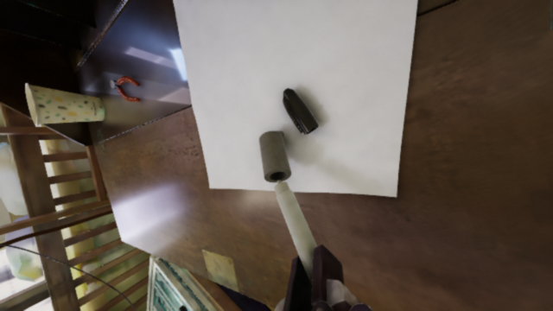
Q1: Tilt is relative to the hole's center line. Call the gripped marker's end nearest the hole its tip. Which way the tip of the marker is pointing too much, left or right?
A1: It points too much to the left.
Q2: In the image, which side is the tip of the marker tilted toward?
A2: Left
